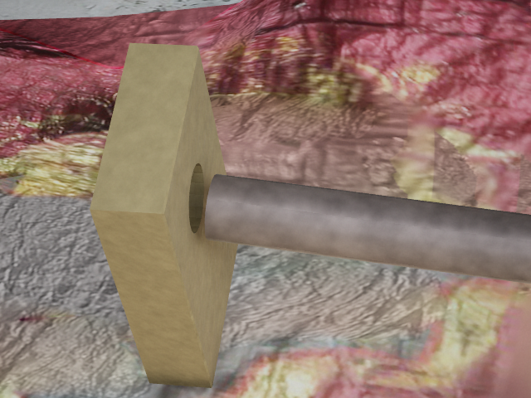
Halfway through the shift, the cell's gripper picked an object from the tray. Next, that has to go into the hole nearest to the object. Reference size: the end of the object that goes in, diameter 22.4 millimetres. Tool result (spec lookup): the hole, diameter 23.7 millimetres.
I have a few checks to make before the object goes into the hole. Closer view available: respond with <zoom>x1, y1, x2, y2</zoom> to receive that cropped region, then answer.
<zoom>150, 98, 450, 398</zoom>
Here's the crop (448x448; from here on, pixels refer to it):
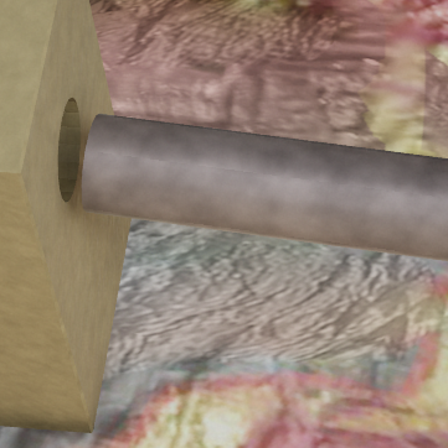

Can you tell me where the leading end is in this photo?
(92, 162)

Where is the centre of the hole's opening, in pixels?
(69, 149)

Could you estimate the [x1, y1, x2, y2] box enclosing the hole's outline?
[57, 97, 80, 202]

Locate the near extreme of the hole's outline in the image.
(58, 149)

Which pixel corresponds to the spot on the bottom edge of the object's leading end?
(86, 212)

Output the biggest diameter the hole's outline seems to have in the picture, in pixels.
106

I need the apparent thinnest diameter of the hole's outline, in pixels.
22

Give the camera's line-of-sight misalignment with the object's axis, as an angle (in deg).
79

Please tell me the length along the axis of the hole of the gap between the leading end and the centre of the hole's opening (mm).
5.2

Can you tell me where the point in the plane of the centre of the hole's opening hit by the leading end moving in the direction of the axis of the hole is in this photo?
(70, 161)

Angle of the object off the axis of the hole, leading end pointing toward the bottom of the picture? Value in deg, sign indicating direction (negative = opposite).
-4

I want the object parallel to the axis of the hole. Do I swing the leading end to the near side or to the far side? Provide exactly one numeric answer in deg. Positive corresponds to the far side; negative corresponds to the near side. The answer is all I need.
1

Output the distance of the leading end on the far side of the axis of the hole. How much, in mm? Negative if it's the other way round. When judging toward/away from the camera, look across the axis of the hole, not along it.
1.7
